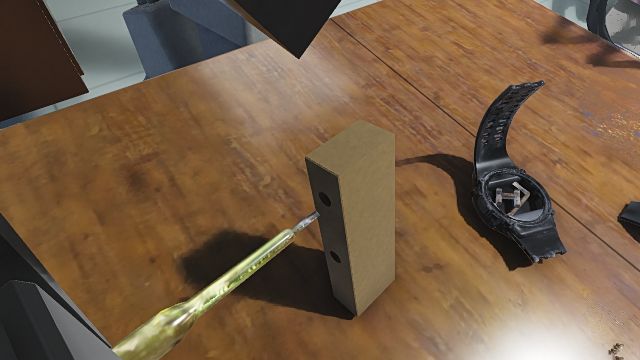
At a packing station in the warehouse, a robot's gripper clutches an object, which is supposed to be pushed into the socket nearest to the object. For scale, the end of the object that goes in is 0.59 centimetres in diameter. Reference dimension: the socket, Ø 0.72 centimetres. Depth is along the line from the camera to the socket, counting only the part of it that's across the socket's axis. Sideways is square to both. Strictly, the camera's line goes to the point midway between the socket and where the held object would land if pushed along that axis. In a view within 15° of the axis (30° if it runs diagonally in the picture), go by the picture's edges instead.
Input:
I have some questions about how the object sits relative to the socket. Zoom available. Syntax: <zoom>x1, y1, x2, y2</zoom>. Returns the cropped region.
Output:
<zoom>230, 160, 330, 260</zoom>
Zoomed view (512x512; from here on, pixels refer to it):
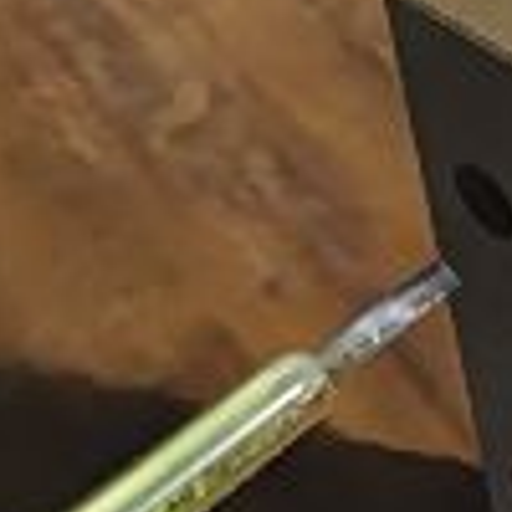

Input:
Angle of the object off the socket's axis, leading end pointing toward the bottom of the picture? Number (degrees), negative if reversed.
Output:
+1

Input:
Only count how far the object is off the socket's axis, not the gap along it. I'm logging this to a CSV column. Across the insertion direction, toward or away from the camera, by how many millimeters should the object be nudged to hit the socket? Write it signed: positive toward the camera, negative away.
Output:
7

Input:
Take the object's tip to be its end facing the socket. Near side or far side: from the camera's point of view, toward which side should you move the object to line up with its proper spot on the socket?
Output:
Near side

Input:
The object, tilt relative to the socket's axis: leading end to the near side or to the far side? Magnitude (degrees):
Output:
1° to the far side
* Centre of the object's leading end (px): [449, 270]
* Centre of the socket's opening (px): [485, 200]
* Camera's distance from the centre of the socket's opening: 14.4 cm
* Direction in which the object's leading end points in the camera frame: [0.73, -0.52, 0.45]
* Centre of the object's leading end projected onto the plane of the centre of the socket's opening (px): [478, 247]
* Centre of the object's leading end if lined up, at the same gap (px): [455, 223]
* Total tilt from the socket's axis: 1°
